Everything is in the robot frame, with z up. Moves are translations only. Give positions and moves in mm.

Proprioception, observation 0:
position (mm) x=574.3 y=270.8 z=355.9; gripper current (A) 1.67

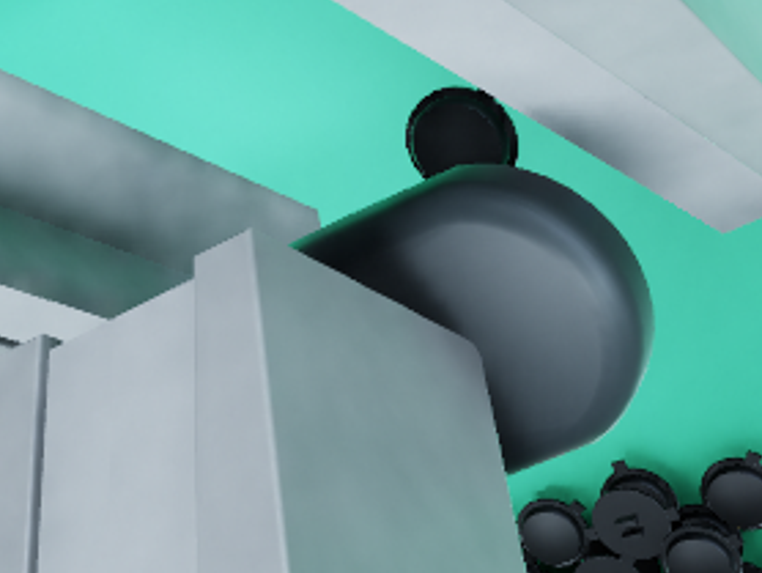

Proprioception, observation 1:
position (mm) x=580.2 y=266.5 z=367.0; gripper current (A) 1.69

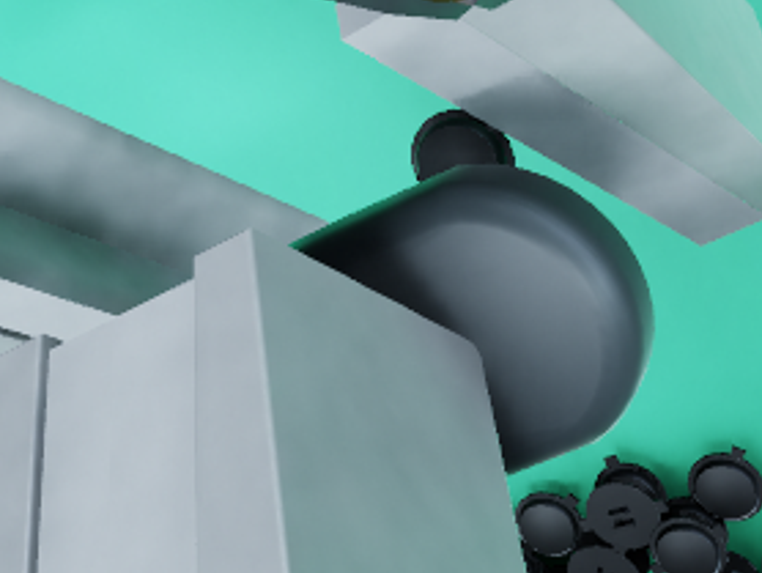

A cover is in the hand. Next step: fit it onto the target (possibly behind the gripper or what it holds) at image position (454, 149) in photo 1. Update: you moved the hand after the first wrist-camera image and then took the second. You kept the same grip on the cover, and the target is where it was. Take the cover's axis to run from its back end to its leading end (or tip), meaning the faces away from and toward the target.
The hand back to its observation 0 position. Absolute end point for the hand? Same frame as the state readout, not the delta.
x=574.3 y=270.8 z=355.9
